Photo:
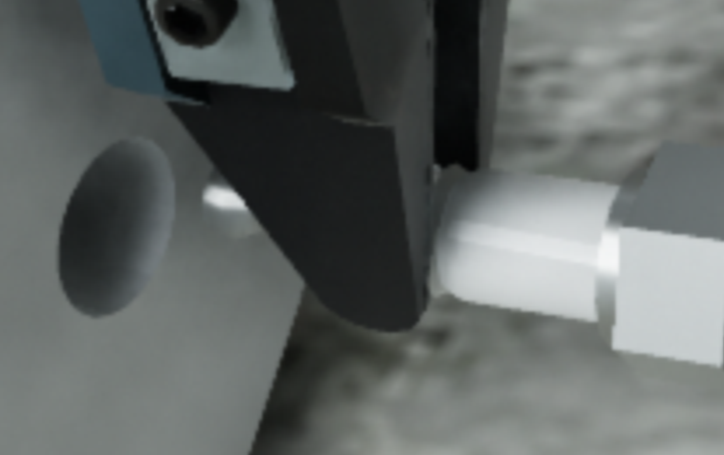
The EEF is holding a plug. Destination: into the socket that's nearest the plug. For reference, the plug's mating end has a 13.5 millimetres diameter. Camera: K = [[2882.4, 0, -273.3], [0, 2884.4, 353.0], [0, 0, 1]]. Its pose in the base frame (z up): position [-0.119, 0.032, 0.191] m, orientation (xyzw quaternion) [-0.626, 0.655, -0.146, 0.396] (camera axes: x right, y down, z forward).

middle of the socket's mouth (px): (117, 227)
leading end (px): (218, 196)
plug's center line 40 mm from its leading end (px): (707, 268)
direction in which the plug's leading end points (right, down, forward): [-0.81, -0.16, 0.56]
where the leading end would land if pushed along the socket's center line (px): (189, 188)
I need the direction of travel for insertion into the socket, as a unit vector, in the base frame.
[0.59, 0.81, 0.00]
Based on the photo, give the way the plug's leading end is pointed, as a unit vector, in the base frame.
[0.43, 0.90, 0.02]
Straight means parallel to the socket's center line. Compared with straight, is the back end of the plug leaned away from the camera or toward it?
Away from the camera
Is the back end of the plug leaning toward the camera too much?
No
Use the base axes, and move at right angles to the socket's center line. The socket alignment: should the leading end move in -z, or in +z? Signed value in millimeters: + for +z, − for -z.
3.4
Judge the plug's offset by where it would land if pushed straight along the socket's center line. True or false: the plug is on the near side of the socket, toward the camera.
False
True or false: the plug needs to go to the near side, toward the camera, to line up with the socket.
True
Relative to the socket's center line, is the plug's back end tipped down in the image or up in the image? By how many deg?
up, 7.6 degrees
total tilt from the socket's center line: 10.8 degrees
